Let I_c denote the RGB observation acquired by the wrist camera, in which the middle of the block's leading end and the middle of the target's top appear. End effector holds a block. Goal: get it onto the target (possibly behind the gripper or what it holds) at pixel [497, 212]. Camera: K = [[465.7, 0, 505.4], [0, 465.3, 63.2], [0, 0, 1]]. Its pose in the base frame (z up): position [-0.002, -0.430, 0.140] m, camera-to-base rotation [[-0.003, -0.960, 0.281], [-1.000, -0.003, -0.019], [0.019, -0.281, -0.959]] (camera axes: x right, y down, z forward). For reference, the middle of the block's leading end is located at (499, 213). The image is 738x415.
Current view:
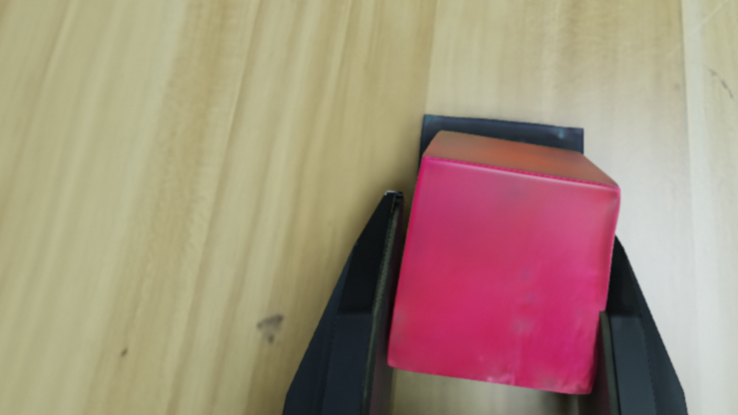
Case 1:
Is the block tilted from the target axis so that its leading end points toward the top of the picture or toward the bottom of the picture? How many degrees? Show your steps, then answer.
Leading end at (499, 213)
30 mm back along its center line: (506, 254)
If it were straight, that would be at (500, 217)
The difference has a component of 37.7 px toward the bottom of the picture
At about 5.16 px/mm, that's 37.7 / 5.16 = 7.3 mm
Its rear end leans asin(7.3 / 30) = 14° that way, so its leading end points toward the top of the picture
Final answer: 14 deg up
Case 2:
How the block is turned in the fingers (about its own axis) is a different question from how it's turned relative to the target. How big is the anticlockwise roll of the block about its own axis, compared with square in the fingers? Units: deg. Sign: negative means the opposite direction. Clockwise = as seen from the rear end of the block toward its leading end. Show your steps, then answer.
Across its leading end, its midline runs from (426, 202) to (570, 224)
Square in the fingers, that would run from (425, 210) to (571, 216)
So it's rolled about 6° clockwise
Final answer: -6
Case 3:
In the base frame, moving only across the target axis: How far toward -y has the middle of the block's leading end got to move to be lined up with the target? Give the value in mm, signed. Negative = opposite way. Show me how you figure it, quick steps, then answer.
Move to the right ≈ -0.4 mm, along [0.00, -1.00, 0.00]
Move toward the bottom of the picture ≈ 0.1 mm, along [-1.00, 0.00, 0.00]
y: -0.4 × -1.0 + 0.1 × 0.0 = 0.4 mm
Final answer: -0.4
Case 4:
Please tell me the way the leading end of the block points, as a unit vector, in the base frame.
[0.24, 0.04, -0.97]
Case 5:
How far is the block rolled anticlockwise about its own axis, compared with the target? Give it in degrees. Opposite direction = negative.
-6
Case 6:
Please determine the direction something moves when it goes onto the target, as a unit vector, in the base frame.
[0.00, 0.00, -1.00]
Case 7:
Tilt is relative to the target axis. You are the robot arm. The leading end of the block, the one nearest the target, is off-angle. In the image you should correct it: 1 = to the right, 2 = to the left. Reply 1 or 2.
1
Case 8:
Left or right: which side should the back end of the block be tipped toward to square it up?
Left
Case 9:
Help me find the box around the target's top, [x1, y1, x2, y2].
[400, 113, 584, 324]
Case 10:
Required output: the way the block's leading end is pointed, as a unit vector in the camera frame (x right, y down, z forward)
[-0.06, 0.04, 1.00]
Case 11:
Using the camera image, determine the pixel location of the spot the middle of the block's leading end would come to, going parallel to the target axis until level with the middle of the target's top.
(499, 212)
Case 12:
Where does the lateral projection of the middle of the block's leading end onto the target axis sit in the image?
(497, 213)
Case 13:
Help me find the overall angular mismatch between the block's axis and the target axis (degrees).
14
